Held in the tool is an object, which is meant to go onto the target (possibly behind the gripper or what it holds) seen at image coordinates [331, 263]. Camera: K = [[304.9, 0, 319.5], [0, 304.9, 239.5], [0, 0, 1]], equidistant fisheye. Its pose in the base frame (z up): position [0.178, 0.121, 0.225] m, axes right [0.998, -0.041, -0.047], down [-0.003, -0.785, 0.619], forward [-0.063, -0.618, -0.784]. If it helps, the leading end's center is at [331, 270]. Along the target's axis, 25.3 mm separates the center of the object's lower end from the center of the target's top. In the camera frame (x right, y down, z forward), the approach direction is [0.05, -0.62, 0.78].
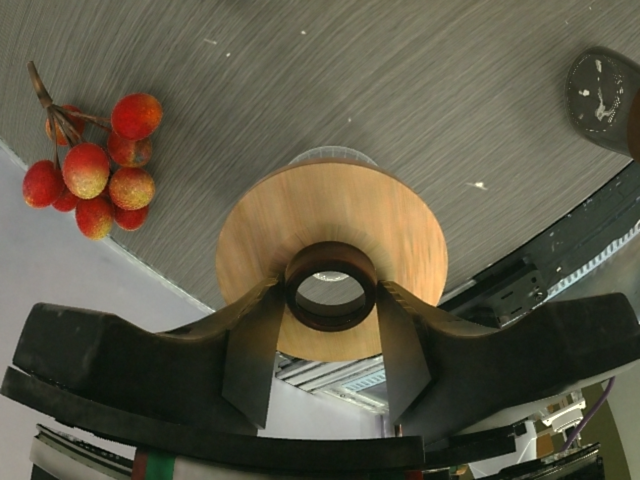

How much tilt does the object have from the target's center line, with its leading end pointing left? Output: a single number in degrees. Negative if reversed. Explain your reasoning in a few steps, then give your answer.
Leading end at [331, 270]
20 mm back along its center line: [330, 291]
If it were straight, that would be at [330, 298]
The difference has a component of 0.1 px right
At about 2.07 px/mm, that's 0.1 / 2.07 = 0.0 mm
Its tail end leans asin(0.0 / 20) = 0° that way
Answer: 0

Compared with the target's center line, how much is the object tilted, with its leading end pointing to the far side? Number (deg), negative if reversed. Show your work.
If it were straight, the object would be seen about 44° from end-on
It's seen about 32° from end-on
Its tail end leans 44 - 32 = 12° to the near side, so its leading end points to the far side
Answer: 12

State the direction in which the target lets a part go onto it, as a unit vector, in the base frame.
[0.00, 0.00, -1.00]

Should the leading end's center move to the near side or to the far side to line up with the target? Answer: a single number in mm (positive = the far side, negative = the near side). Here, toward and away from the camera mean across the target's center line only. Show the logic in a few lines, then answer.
Leading end at [331, 270], target at [331, 263]
Gap along the axis ≈ 25.3 mm
Pushed straight on, it lands at [332, 240]
Its miss has a component of 23.1 px to the near side
Scale that way ≈ 1.23 px/mm
Offset = 23.1 / 1.23 = 18.8 mm
Answer: 18.8

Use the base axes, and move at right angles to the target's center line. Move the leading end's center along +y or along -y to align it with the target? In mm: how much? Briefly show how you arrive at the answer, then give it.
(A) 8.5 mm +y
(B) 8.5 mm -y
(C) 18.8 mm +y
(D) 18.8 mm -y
Move right ≈ -0.3 mm, along [1.00, -0.04, 0.00]
Move to the far side ≈ 18.8 mm, along [-0.04, -1.00, 0.00]
y: -0.3 × -0.04 + 18.8 × -1.0 = -18.8 mm
Answer: D

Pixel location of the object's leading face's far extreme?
[328, 348]

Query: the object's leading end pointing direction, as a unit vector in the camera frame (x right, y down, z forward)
[0.05, -0.44, 0.90]

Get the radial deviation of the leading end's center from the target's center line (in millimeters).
18.8

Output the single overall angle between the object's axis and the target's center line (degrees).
12
